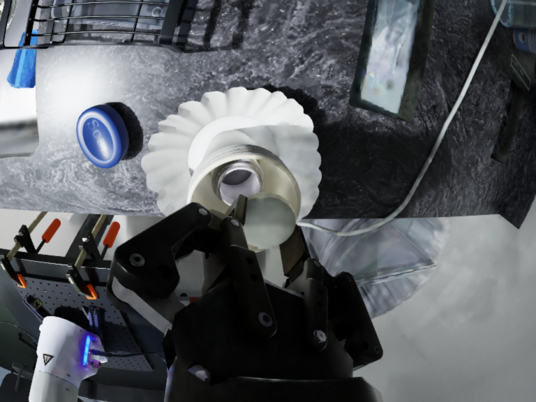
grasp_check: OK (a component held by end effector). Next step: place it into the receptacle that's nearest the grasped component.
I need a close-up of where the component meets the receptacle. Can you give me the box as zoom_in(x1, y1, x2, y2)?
zoom_in(120, 100, 360, 340)
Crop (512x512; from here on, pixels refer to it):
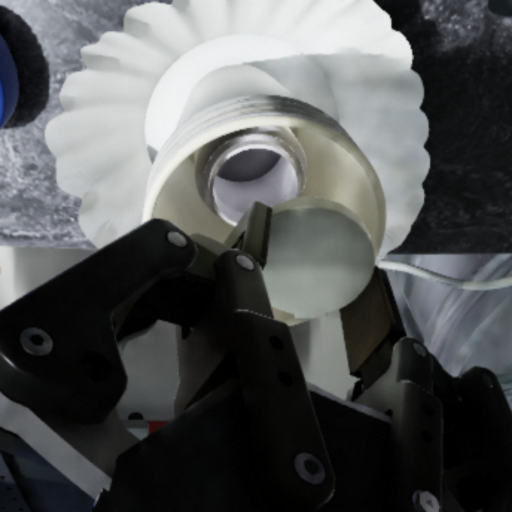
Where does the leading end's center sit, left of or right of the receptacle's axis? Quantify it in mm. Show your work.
Leading end at (308, 253), receptacle at (267, 236)
Gap along the axis ≈ 6.6 mm
Pushed straight in, it lands at (304, 242)
Its miss has a component of 33.0 px right
Scale that way ≈ 2.91 px/mm
Offset = 33.0 / 2.91 = 11.3 mm
=> right, 11.3 mm
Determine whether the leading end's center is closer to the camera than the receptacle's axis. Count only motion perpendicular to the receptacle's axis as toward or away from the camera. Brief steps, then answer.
Leading end at (308, 253), receptacle at (267, 236)
Gap along the axis ≈ 6.6 mm
Pushed straight in, it lands at (304, 242)
Its miss has a component of 17.4 px farther from the camera
Scale that way ≈ 2.41 px/mm
Offset = 17.4 / 2.41 = 7.2 mm
=> no
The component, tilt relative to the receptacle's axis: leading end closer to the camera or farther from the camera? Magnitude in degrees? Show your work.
Leading end at (308, 253)
10 mm back along its center line: (308, 270)
If it were straight, that would be at (315, 270)
The difference has a component of 1.5 px closer to the camera
At about 2.44 px/mm, that's 1.5 / 2.44 = 0.6 mm
Its rear end leans asin(0.6 / 10) = 3° that way, so its leading end points farther from the camera
=> farther, 3 degrees
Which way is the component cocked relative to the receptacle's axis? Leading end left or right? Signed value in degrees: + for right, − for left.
12
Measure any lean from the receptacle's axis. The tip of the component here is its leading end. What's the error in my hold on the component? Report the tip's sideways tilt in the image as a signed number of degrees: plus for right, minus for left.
12°
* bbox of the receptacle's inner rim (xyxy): [150, 125, 378, 323]
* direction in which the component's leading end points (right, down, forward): [-0.02, -0.50, 0.87]
